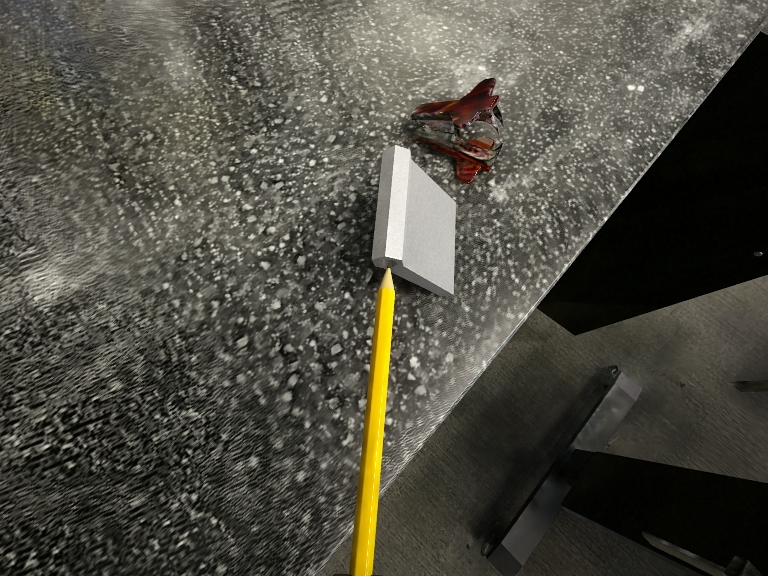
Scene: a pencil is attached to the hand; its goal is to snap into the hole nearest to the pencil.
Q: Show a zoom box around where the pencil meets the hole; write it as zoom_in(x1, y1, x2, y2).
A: zoom_in(350, 240, 450, 340)
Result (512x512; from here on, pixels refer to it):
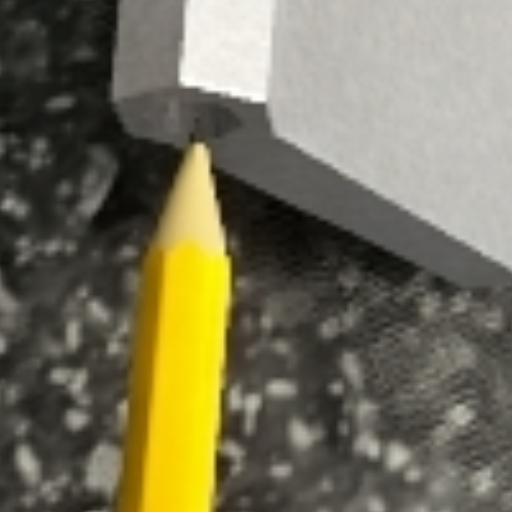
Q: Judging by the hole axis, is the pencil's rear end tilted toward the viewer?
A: yes
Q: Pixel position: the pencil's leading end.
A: (199, 117)
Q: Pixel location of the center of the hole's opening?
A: (194, 119)
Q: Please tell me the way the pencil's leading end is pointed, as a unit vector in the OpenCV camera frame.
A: [0.09, -0.92, 0.39]
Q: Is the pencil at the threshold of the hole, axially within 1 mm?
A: yes
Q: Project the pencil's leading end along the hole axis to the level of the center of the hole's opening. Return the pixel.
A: (200, 112)
